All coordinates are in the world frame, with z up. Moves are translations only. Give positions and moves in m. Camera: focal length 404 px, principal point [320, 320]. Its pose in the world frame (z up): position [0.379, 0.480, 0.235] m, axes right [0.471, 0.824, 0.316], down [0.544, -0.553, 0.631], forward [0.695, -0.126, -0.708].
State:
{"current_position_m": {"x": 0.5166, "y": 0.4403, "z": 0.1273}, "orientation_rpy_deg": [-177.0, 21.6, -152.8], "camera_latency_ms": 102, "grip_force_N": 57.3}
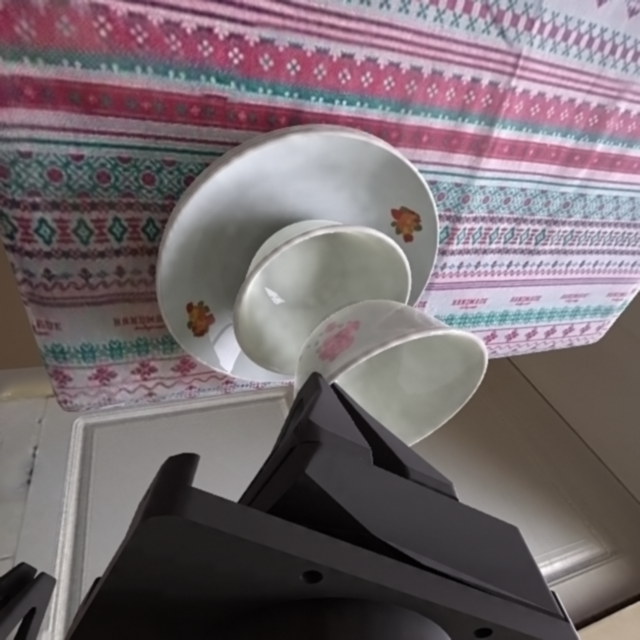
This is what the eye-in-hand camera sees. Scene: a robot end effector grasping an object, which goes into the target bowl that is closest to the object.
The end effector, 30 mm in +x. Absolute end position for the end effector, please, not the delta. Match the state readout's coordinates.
{"x": 0.5466, "y": 0.4403, "z": 0.1273}

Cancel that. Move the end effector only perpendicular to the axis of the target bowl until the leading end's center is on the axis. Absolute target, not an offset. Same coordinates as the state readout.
{"x": 0.5011, "y": 0.4380, "z": 0.1273}
